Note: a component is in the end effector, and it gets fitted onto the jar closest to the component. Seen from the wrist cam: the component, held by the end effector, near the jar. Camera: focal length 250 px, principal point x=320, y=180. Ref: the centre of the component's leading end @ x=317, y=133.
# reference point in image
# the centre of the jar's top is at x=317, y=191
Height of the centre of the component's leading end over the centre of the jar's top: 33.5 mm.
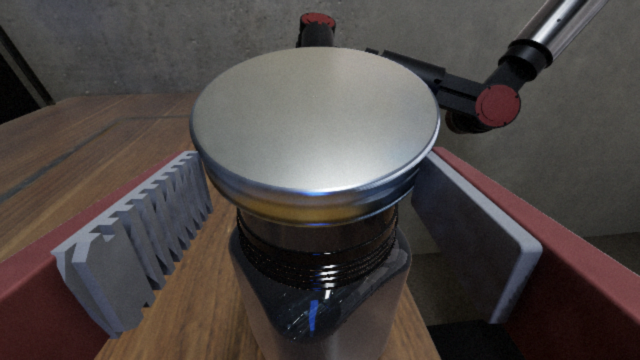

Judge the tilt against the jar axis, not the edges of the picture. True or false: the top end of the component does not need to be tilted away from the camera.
False
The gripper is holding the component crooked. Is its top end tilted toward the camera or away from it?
toward
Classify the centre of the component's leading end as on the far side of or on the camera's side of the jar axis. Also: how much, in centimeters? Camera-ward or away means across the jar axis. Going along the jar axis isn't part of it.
Camera's side, 0.75 cm
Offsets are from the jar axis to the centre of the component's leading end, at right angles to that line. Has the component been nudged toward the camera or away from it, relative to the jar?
Toward it
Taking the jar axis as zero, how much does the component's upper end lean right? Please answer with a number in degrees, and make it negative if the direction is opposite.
-1
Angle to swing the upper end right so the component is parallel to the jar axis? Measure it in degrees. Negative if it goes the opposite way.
1
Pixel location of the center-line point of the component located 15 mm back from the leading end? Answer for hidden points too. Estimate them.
x=316, y=99
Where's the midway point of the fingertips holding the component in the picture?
x=311, y=179
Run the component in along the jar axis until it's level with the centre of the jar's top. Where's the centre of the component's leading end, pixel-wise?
x=318, y=201
